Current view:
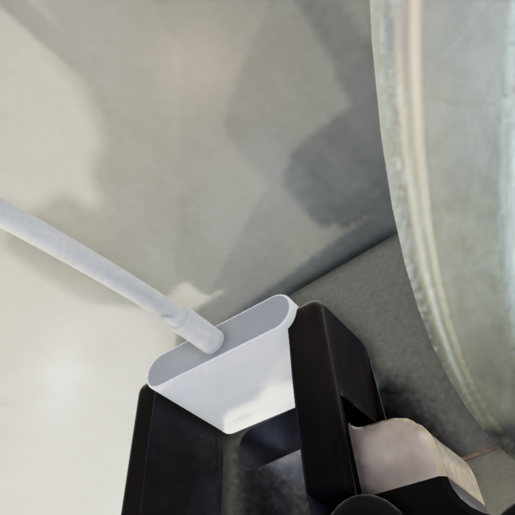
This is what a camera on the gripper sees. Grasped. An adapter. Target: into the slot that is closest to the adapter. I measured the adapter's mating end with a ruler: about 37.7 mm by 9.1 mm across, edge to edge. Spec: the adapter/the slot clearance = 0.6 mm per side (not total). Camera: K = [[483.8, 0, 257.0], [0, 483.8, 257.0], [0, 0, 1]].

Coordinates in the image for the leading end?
x=283, y=395

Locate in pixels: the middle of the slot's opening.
x=304, y=424

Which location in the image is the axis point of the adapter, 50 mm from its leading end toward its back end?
x=128, y=274

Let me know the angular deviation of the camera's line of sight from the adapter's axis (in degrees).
43.0 degrees

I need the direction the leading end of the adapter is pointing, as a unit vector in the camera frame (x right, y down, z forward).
[0.58, 0.59, 0.56]

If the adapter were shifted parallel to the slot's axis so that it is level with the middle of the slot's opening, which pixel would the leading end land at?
x=293, y=402

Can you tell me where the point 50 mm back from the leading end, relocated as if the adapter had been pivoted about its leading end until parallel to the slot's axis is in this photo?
x=122, y=280

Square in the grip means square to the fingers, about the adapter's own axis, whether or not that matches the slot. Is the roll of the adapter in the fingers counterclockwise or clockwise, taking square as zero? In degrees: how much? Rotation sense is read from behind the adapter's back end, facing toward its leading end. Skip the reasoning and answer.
counterclockwise, 0.8 degrees

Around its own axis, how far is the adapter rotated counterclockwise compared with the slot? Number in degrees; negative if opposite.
-2.0

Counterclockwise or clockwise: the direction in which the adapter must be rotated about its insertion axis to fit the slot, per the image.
counterclockwise

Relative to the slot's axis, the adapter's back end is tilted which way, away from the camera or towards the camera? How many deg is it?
towards, 0.7 degrees

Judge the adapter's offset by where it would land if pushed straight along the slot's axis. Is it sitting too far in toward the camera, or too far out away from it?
Too far out away from it

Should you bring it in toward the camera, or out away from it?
In toward the camera

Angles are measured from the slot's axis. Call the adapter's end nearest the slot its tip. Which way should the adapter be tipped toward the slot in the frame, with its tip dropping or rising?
rising

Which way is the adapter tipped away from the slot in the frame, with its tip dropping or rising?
dropping
